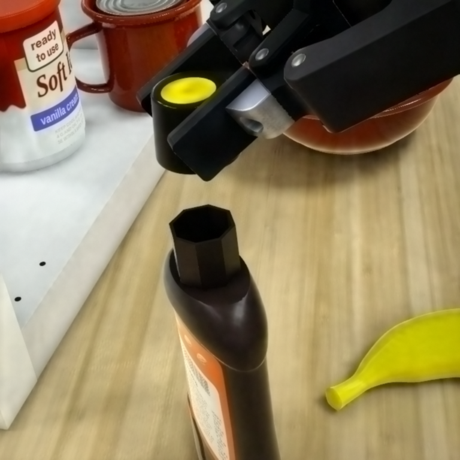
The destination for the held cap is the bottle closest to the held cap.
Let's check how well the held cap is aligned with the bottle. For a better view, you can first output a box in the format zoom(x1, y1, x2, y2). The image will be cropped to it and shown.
zoom(60, 30, 300, 270)
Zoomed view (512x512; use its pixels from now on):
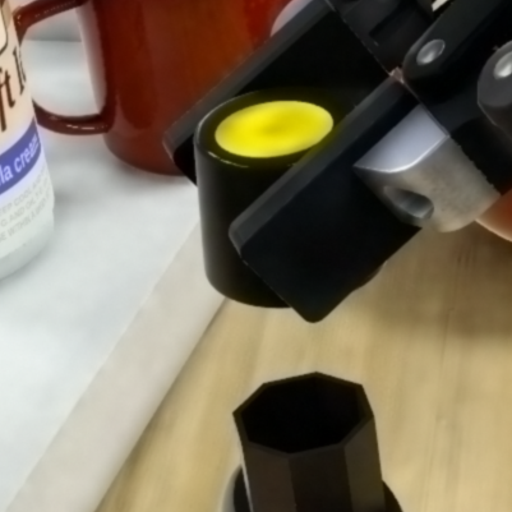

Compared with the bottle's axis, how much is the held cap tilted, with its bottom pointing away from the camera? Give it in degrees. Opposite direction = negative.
-1

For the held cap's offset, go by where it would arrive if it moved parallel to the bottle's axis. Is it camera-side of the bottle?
No.

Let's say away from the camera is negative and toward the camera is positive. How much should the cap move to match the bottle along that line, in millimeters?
+1.2 mm
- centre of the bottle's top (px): (303, 414)
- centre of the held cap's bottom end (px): (296, 258)
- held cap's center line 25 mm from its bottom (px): (278, 129)
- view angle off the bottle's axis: 54°
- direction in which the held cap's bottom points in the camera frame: [0.10, 0.80, 0.59]
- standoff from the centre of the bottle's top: 32.1 mm
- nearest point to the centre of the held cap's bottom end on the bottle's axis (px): (280, 264)
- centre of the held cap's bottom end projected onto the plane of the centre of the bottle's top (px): (318, 408)
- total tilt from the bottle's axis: 1°
